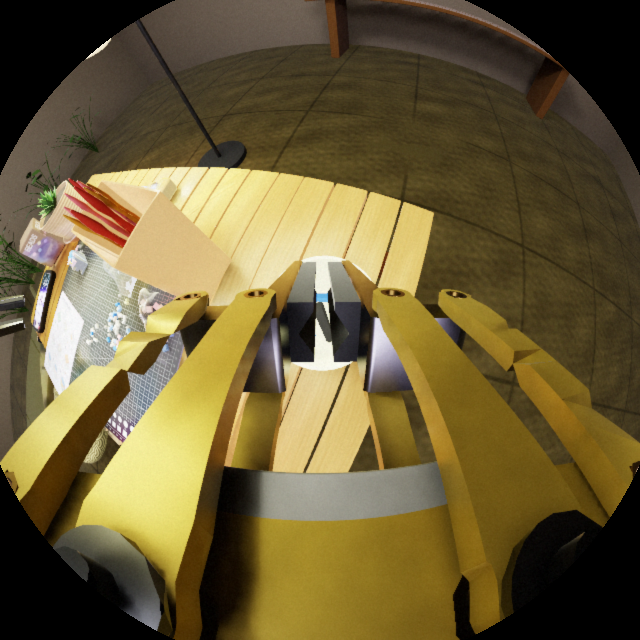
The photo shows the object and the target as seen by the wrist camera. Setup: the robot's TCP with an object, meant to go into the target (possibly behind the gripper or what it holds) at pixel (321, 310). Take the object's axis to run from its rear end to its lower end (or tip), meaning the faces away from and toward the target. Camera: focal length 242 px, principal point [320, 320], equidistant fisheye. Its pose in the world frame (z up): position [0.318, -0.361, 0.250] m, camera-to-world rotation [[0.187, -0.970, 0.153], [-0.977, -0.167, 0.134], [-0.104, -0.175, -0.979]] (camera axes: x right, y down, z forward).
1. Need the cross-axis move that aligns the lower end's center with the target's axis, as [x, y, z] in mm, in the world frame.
[4.3, 6.5, 0.0]
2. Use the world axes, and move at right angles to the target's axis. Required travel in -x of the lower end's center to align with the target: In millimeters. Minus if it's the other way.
-4.3
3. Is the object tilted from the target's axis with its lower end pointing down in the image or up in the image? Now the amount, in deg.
Hard to tell from this view: probably between 30° up and 7° down. I'd look again from closer, or from another side.
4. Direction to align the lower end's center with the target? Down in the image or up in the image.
up
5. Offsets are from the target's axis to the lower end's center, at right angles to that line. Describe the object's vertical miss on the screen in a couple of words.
Too far down
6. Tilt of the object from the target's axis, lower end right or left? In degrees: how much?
Unclear from this view: probably between 28° left and 8° right. I'd look again from closer, or from another side.
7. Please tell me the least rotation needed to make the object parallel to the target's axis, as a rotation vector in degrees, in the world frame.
[-5, -1, 0]
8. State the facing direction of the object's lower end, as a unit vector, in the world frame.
[-0.02, 0.10, -1.00]
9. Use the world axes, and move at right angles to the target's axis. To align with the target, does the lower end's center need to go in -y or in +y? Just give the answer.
+y
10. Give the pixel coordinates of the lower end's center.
[322, 298]
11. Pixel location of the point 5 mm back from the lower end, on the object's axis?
[322, 296]
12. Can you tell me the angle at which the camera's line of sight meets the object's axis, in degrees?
15°
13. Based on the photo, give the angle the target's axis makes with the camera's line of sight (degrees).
14°
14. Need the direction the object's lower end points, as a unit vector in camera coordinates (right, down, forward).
[0.01, 0.18, 0.98]
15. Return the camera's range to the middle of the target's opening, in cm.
19.5 cm
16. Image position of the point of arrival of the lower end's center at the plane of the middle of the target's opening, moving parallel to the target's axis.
[328, 316]
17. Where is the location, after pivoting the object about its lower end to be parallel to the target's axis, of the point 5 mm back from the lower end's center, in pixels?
[321, 296]
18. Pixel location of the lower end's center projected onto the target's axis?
[312, 289]
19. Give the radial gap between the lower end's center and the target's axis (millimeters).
7.8 mm
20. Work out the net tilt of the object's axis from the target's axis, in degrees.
6°
